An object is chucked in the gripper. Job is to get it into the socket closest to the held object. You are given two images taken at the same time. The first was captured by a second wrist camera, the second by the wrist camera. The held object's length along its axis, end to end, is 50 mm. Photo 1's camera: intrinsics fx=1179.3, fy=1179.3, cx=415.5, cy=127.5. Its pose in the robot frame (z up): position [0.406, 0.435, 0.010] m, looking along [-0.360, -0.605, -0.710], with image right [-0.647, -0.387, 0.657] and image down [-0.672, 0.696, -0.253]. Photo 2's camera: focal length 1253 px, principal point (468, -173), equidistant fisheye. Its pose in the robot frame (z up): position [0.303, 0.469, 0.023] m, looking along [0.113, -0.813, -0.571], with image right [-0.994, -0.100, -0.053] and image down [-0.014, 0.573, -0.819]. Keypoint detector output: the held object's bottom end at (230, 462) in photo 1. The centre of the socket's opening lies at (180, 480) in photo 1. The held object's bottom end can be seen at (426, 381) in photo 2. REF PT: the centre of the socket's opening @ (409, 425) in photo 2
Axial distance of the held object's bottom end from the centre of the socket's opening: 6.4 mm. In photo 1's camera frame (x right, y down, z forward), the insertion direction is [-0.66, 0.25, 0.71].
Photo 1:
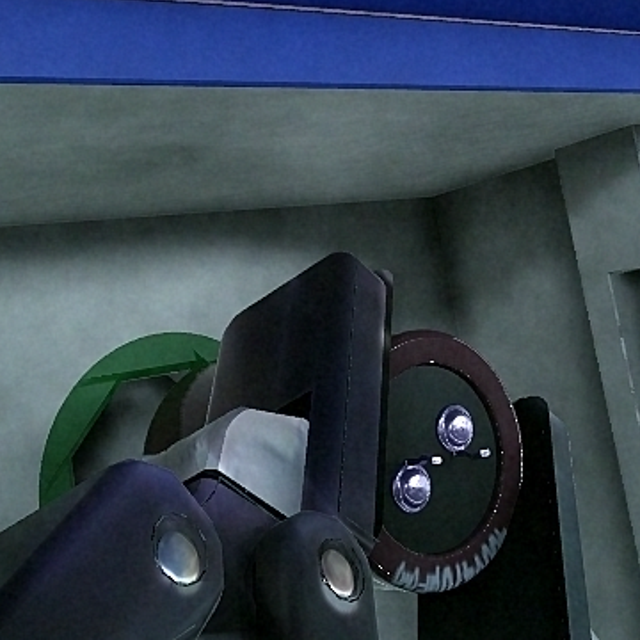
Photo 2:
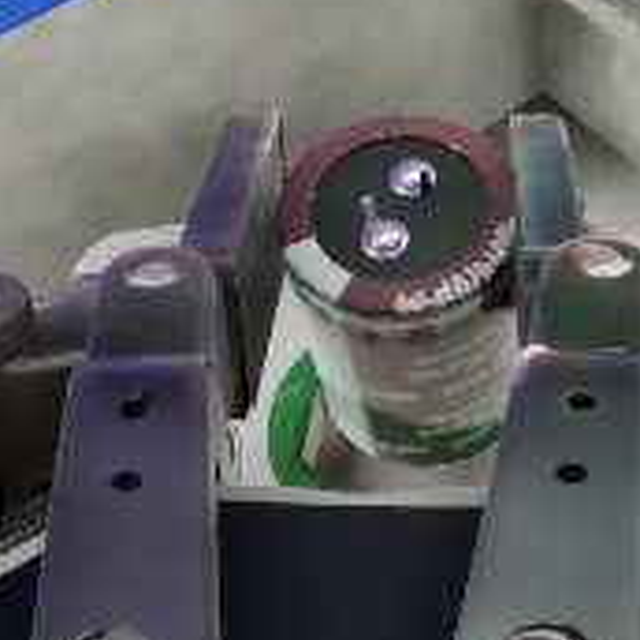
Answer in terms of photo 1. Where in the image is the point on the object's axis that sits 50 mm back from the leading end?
(458, 456)
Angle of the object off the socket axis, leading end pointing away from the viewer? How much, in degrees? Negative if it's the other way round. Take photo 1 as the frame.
0.9
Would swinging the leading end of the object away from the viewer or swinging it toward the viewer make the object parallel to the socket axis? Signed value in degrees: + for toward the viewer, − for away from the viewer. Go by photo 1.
0.9
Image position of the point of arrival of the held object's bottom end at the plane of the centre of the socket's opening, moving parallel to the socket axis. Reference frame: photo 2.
(429, 401)
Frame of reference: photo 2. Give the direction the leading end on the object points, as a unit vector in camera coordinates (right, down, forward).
[0.05, 0.80, 0.60]
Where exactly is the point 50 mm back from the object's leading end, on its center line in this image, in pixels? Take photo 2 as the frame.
(395, 186)
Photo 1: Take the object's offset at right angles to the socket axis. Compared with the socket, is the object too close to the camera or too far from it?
Too far
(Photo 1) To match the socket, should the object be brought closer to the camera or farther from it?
Closer
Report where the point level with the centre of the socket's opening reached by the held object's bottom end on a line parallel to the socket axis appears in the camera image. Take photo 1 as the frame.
(207, 464)
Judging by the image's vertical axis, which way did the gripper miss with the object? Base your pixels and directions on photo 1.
Up
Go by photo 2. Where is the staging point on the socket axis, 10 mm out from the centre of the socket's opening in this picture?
(402, 394)
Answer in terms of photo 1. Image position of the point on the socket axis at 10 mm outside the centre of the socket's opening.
(216, 477)
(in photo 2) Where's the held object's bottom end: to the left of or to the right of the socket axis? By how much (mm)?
right, 4 mm
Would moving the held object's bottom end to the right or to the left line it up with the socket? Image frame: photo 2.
left
